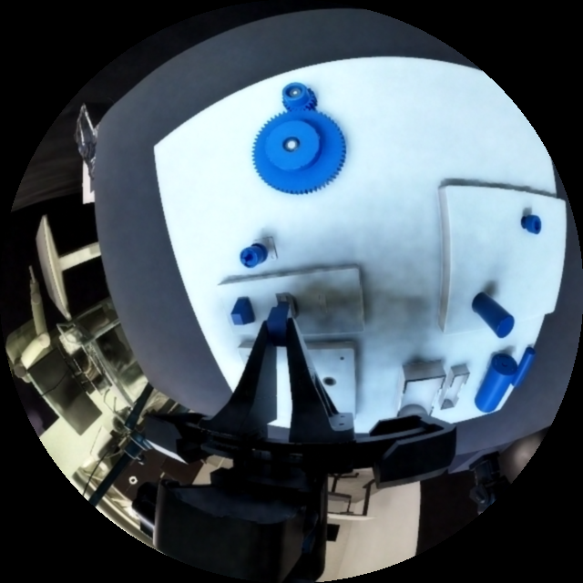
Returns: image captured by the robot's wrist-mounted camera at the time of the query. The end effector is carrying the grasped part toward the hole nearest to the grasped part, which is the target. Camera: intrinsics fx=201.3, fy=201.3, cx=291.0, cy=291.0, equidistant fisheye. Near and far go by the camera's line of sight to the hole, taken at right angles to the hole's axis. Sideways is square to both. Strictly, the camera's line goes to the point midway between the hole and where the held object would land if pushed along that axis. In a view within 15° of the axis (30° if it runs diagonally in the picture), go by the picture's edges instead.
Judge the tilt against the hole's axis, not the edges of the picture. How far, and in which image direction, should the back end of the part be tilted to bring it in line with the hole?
10° to the left
